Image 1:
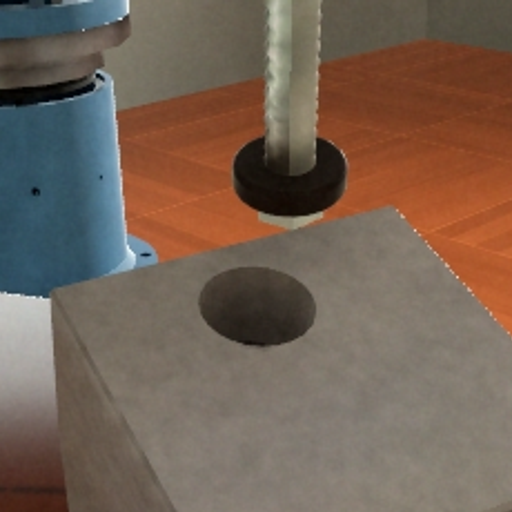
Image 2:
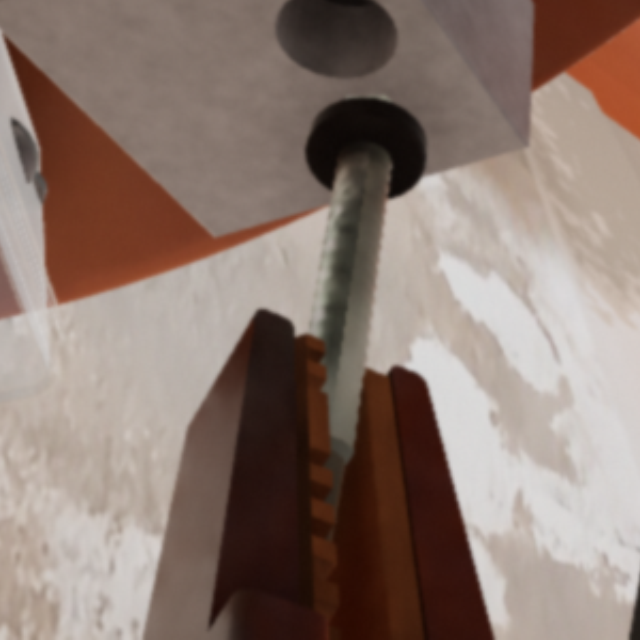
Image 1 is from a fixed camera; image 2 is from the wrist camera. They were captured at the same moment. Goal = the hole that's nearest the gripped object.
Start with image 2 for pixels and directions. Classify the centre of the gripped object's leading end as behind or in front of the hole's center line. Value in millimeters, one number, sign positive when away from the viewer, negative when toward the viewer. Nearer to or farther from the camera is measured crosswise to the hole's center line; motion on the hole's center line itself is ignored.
1.8

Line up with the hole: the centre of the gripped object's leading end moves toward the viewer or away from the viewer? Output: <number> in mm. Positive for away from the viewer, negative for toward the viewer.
-1.8

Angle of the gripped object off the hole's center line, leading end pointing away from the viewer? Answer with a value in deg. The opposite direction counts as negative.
6

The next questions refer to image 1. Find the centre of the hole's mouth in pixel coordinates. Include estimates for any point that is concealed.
(257, 305)

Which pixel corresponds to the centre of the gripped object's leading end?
(289, 209)

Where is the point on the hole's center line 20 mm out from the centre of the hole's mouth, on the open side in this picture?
(273, 176)

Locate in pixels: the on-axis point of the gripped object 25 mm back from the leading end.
(292, 18)

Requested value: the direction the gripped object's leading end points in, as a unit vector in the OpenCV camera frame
[0.00, 0.70, 0.72]

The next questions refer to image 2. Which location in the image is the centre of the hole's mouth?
(336, 34)

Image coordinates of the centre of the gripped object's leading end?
(371, 120)

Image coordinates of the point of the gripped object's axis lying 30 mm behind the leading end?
(341, 320)

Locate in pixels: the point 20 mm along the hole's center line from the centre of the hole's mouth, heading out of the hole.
(312, 156)

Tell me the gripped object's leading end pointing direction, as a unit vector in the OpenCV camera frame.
[0.12, -0.67, 0.73]

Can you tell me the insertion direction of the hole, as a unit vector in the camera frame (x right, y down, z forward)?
[0.13, -0.74, 0.66]

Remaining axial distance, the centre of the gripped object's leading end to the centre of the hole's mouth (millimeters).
11.5 mm

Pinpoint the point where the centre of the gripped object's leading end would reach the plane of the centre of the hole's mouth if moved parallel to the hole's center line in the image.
(381, 52)

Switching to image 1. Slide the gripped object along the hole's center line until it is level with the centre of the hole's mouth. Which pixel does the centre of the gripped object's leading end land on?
(279, 279)
